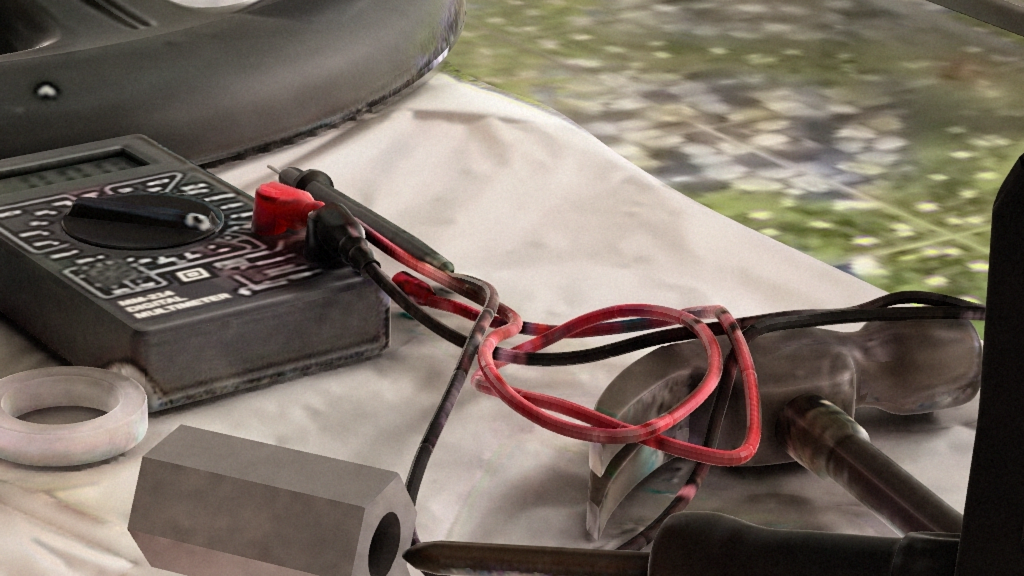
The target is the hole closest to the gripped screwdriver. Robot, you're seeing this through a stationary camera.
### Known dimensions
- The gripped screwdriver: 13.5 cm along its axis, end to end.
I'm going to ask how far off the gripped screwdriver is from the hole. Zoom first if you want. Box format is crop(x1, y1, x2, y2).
crop(350, 366, 560, 576)
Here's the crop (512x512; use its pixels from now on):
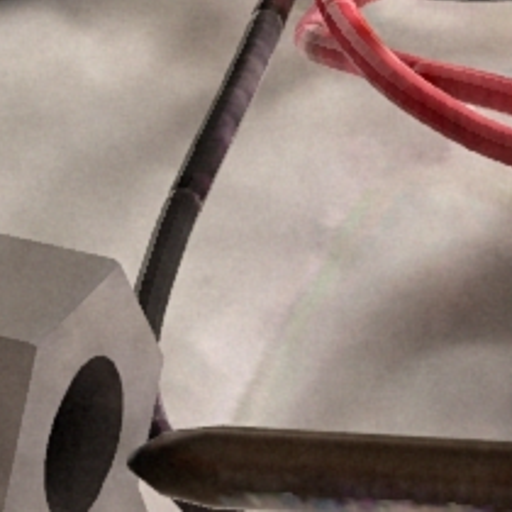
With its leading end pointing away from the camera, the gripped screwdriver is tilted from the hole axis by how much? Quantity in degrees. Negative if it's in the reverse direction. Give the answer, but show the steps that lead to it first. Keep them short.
If it were straight, the gripped screwdriver would be seen about 67° from end-on
It's seen about 61° from end-on
Its rear end leans 67 - 61 = 6° nearer to the camera, so its leading end points further from the camera
Final answer: 6
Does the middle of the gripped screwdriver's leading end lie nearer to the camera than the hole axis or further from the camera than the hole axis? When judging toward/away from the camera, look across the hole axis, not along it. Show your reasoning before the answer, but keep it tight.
Leading end at (131, 460), hole at (84, 440)
Gap along the axis ≈ 1.6 mm
Pushed straight in, it lands at (112, 456)
Its miss has a component of 31.1 px further from the camera
Scale that way ≈ 5.58 px/mm
Offset = 31.1 / 5.58 = 5.6 mm
Final answer: Further
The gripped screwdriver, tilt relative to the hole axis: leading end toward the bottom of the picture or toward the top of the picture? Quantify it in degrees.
8° down
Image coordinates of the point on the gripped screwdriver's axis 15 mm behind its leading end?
(314, 475)
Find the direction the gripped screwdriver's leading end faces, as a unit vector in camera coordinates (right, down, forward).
[-0.89, -0.02, 0.45]
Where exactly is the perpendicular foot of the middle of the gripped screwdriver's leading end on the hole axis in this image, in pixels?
(103, 444)
